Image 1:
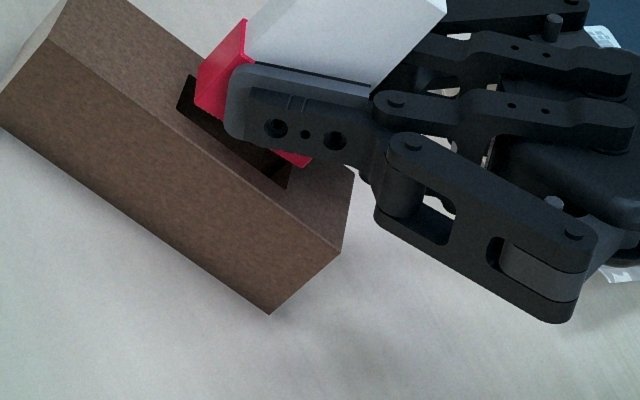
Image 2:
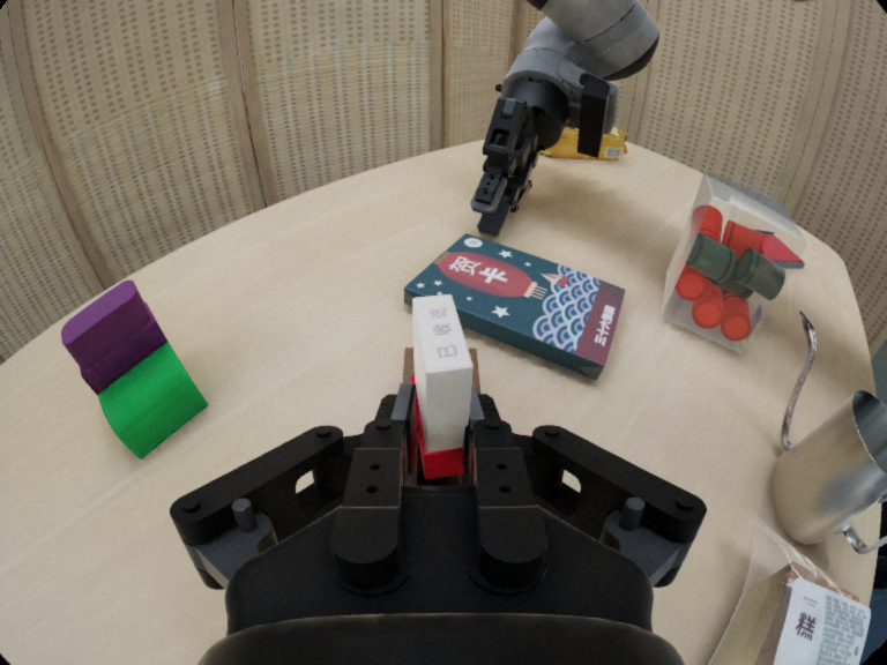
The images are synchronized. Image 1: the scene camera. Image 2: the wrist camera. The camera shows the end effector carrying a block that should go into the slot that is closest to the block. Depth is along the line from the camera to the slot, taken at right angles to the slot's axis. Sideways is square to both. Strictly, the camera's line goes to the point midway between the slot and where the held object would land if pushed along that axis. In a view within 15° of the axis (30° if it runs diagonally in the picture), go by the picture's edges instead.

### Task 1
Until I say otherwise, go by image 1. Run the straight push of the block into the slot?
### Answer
No. Turn the block 9 deg clockwise, as seen from its back end. Then guide it straight in.

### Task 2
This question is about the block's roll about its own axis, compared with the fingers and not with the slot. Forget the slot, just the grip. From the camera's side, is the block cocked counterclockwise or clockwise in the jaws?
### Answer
counterclockwise

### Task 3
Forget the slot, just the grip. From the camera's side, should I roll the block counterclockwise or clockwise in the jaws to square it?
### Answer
clockwise
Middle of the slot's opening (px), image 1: (237, 131)
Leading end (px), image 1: (250, 117)
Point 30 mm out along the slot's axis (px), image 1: (302, 66)
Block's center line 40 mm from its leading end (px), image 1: (338, 27)
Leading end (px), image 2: (438, 437)
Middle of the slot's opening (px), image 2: (438, 444)
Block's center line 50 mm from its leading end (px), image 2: (439, 362)
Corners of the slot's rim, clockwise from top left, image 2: (417, 408), (457, 408), (461, 485), (415, 485)
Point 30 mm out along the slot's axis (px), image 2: (438, 407)
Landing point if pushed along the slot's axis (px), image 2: (438, 444)
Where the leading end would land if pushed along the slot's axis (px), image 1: (237, 131)

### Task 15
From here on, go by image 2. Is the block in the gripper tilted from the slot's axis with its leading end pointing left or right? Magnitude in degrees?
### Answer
0 deg

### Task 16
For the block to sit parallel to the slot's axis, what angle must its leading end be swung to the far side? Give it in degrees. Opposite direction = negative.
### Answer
1
